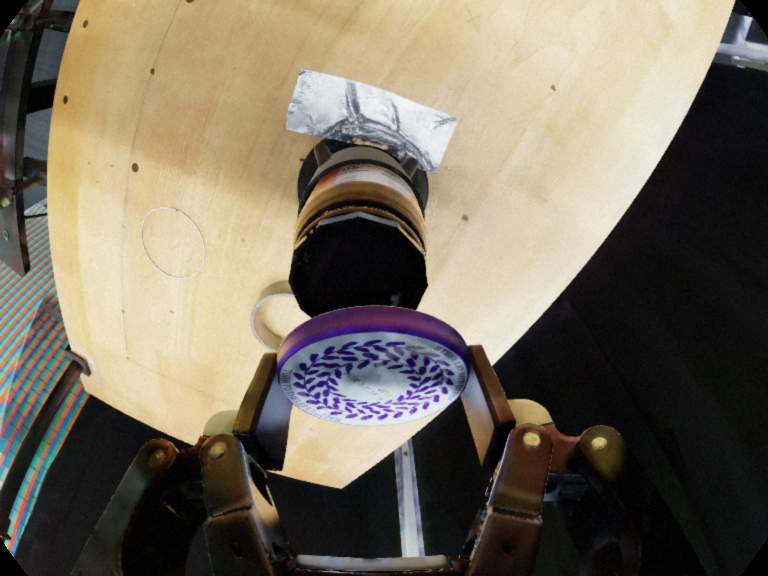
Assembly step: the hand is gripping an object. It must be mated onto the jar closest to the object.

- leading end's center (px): [373, 370]
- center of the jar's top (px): [357, 283]
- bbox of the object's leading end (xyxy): [277, 304, 468, 410]
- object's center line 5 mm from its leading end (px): [373, 383]
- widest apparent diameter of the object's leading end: 190 px
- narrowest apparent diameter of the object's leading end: 105 px
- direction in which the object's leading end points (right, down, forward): [-0.04, -0.68, 0.73]
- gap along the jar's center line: 39.6 mm
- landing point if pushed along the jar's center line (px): [372, 302]
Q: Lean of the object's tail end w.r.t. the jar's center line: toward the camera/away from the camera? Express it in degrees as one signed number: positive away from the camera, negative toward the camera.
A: 9
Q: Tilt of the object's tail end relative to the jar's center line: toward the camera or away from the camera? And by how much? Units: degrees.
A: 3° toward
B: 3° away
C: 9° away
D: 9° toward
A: C
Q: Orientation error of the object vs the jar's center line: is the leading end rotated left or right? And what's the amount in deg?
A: left, 1°
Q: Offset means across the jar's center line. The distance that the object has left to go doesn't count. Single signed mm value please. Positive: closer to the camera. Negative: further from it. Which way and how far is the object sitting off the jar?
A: -9.8
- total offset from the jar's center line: 12.0 mm
